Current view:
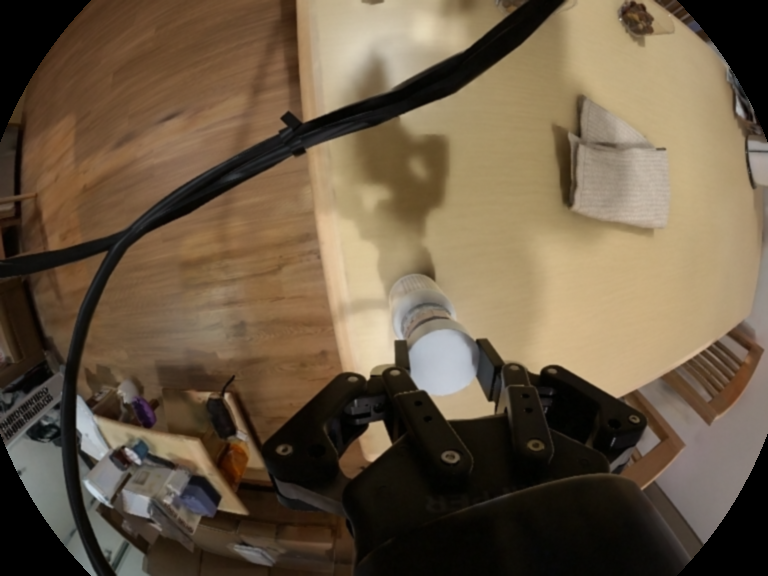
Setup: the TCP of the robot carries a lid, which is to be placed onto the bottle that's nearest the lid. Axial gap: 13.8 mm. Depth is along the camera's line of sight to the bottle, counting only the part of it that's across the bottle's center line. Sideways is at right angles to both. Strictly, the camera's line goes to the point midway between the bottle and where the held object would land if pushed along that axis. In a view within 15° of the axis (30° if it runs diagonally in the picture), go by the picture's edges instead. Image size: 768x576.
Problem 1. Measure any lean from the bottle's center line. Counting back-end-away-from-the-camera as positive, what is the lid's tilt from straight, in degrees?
-5 degrees
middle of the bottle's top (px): (435, 342)
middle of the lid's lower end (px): (439, 352)
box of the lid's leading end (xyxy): [404, 318, 474, 382]
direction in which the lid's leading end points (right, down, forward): [0.05, -0.22, 0.98]
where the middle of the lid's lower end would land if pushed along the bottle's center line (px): (435, 342)
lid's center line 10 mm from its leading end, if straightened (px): (443, 360)
